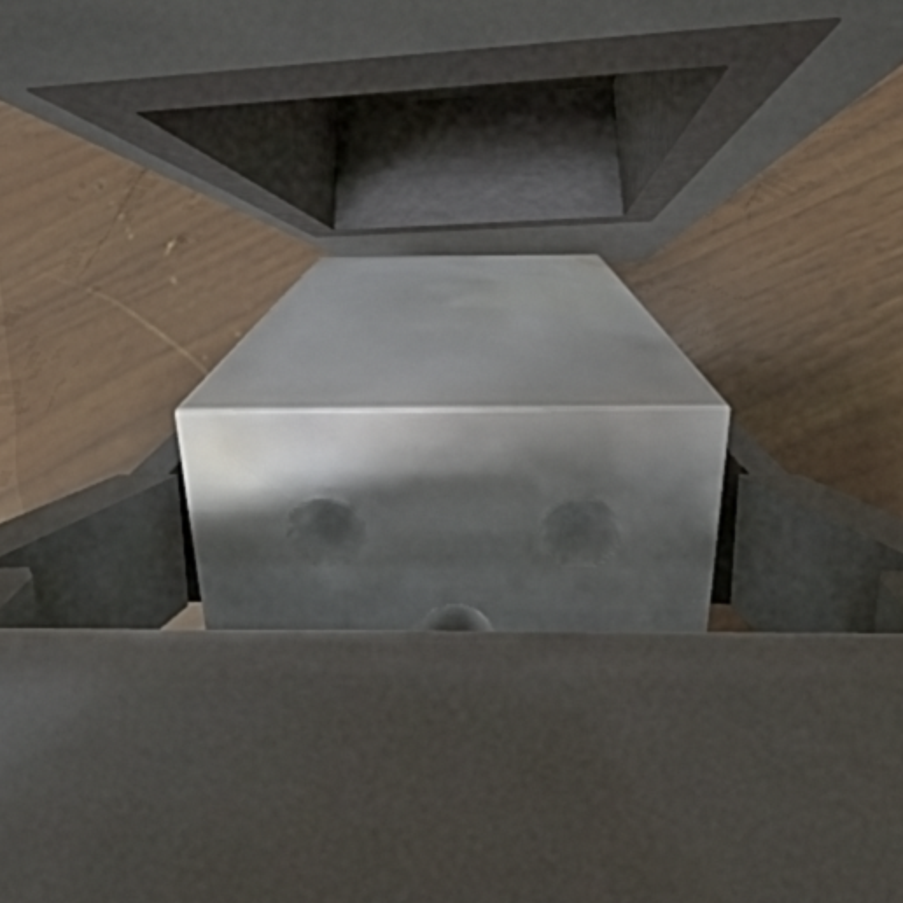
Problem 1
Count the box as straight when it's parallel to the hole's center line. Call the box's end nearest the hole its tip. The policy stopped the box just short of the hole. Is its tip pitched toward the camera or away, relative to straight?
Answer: Its tip is pitched toward the camera.
